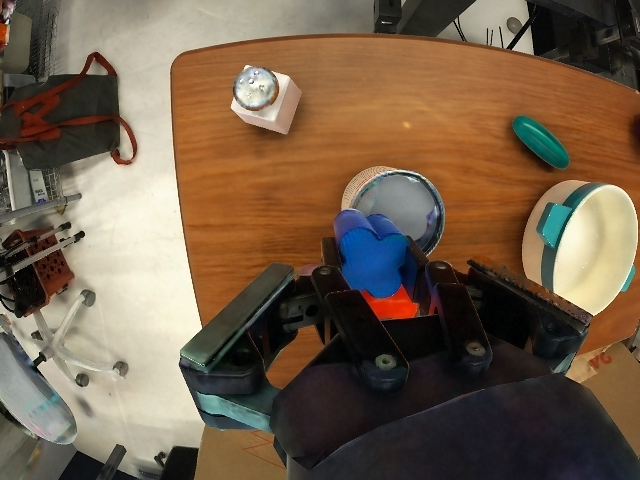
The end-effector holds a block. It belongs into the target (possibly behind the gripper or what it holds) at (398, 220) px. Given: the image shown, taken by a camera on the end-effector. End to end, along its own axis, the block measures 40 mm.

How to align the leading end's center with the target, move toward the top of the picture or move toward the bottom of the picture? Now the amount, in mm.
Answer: 11.3 mm up
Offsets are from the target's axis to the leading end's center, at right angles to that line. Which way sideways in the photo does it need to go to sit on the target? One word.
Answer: right
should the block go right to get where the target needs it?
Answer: yes
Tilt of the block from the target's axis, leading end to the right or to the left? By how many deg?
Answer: 1.8° left
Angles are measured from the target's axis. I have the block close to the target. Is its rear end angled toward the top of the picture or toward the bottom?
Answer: Bottom
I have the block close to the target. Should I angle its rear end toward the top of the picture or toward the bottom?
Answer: Top
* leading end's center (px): (360, 239)
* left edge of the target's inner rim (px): (352, 220)
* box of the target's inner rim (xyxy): [352, 175, 440, 264]
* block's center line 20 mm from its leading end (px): (365, 251)
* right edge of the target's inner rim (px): (440, 221)
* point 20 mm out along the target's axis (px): (406, 228)
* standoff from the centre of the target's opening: 2.7 mm
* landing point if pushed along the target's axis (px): (359, 238)
